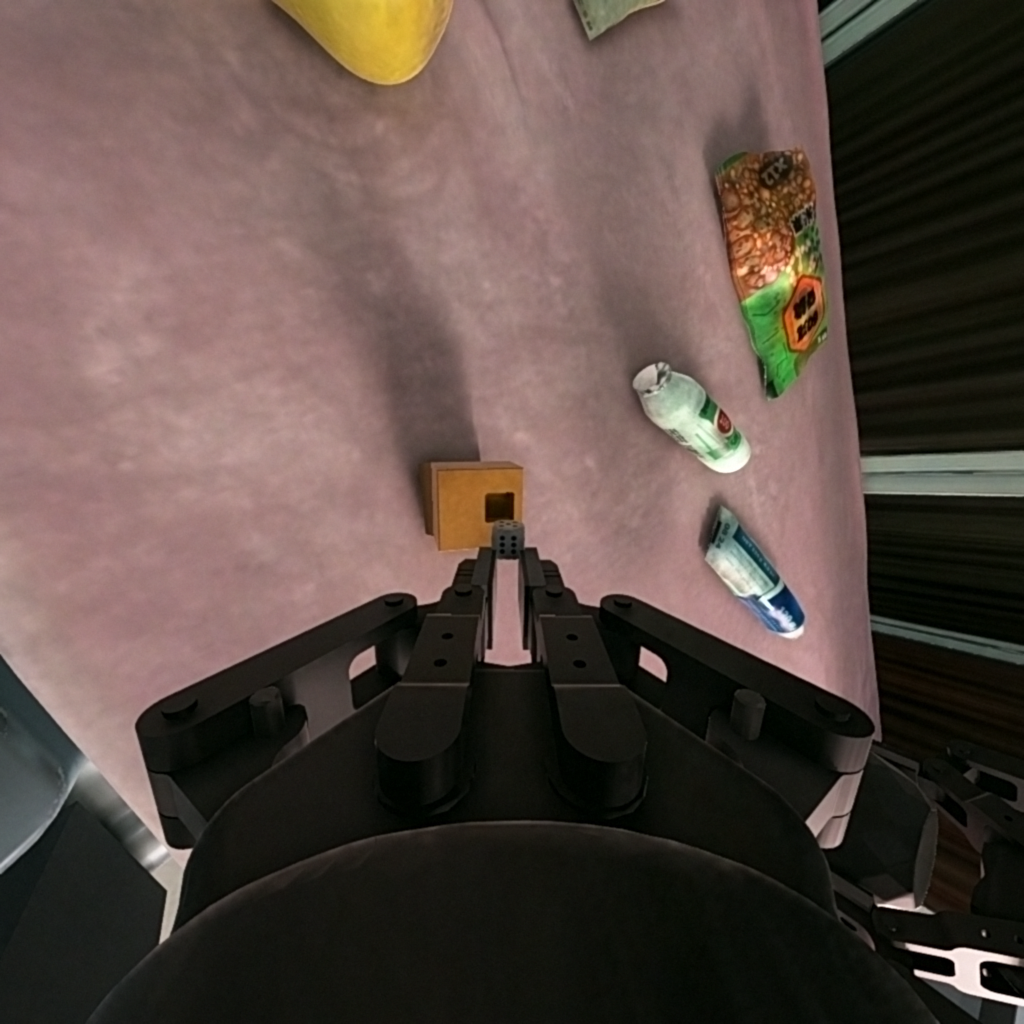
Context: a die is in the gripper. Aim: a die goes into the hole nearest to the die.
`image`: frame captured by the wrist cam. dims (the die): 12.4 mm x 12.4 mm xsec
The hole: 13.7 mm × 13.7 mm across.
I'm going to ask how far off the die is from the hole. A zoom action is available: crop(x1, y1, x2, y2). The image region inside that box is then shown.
crop(440, 480, 540, 580)
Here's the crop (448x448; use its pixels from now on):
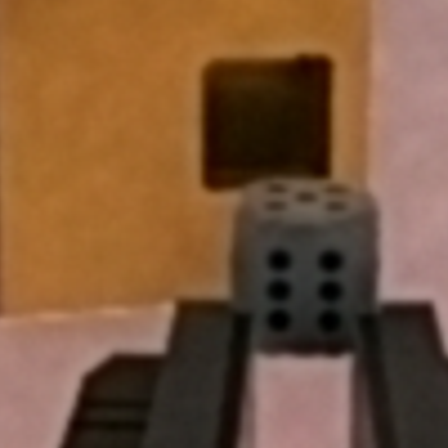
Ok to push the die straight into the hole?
No. Tilt the die's tail end 16 degrees to the right, pivoting on its leading end. Shift the die 3.0 mm to the right and 4.9 mm toward the top of the picture. Then slide it straight in.
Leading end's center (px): (305, 244)
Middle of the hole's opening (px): (267, 123)
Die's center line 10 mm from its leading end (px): (305, 281)
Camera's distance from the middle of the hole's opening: 18.7 cm
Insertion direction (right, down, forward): [-0.28, -0.24, 0.93]
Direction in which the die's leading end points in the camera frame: [-0.01, -0.25, 0.97]
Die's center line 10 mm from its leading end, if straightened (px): (337, 280)
